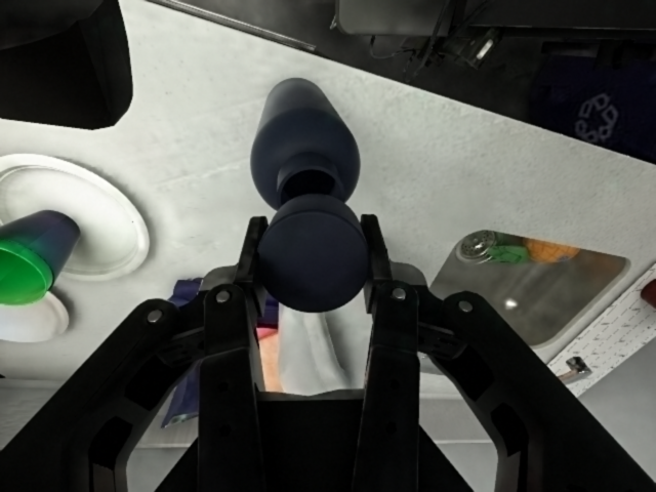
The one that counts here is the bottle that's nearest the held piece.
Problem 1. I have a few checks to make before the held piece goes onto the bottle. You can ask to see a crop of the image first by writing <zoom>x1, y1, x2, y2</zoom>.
<zoom>200, 130, 410, 340</zoom>
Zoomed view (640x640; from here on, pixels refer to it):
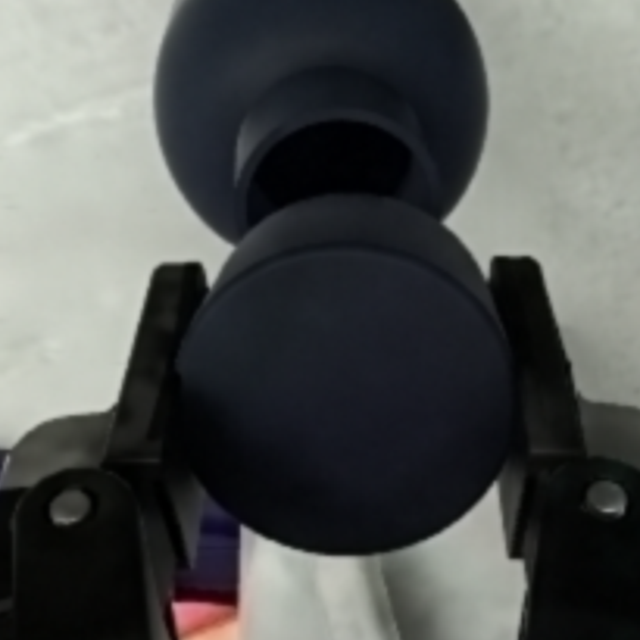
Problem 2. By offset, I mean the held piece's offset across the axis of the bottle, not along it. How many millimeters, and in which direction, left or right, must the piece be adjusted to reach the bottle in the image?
1 mm, right
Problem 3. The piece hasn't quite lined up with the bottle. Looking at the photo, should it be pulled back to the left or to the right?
It should be pulled back to the right.
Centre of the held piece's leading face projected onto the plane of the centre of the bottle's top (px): [338, 235]
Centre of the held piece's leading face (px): [352, 331]
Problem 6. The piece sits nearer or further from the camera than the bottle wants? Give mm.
Further, 5 mm.
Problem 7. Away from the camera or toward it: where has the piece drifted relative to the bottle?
Away from it
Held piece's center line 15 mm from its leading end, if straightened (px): [361, 391]
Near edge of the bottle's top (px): [323, 107]
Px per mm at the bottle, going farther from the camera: 5.2
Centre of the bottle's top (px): [339, 209]
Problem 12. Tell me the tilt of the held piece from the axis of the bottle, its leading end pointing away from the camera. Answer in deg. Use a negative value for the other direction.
+14
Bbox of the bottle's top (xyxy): [234, 107, 444, 298]
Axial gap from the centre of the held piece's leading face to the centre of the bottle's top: 31 mm
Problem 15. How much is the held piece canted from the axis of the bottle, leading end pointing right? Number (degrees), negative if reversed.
+5
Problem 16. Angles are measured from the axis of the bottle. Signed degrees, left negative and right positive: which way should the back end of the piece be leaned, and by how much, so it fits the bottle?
+5°
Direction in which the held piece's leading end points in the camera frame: [-0.01, -0.38, 0.93]
